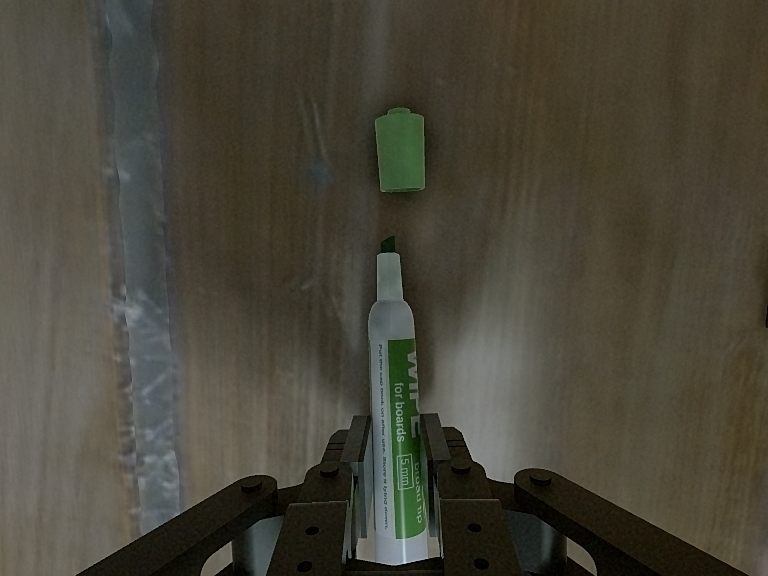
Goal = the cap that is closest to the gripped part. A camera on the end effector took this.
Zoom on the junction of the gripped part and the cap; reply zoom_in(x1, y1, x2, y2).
zoom_in(280, 140, 480, 340)
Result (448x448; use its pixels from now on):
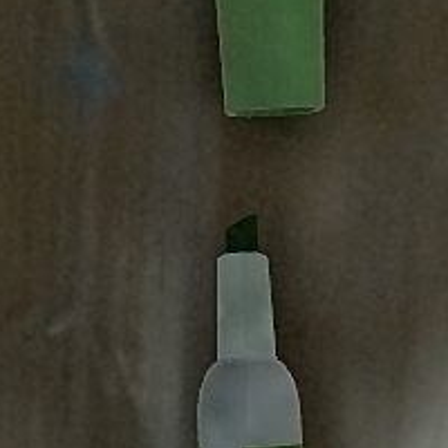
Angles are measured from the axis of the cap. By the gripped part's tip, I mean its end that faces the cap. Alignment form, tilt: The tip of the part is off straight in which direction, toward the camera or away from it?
The tip is off straight by 11° away from the camera.
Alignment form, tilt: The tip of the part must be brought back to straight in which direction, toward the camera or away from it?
The tip must be brought back 11° toward the camera.
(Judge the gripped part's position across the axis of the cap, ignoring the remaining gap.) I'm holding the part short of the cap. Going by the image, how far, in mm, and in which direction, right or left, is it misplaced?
5.4 mm, left
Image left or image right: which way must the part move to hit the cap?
Image right
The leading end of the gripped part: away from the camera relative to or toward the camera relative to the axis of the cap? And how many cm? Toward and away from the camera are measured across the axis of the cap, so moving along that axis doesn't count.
Hard to tell from this view: somewhere between 1.20 cm toward and 0.50 cm away. I'd look again from closer, or from another side.
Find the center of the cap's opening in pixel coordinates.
[274, 111]
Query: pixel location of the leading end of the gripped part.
[246, 214]
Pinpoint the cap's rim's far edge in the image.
[274, 115]
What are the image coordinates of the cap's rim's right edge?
[317, 109]
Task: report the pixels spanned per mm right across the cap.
6.3
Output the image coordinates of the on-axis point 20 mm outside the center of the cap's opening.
[281, 238]
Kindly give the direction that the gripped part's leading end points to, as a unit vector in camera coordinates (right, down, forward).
[-0.04, -1.00, 0.06]
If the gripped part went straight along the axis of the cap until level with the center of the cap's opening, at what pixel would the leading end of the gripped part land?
[240, 112]
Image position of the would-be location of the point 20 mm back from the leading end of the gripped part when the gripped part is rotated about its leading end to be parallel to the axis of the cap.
[252, 338]
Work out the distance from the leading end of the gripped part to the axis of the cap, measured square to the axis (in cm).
0.59 cm
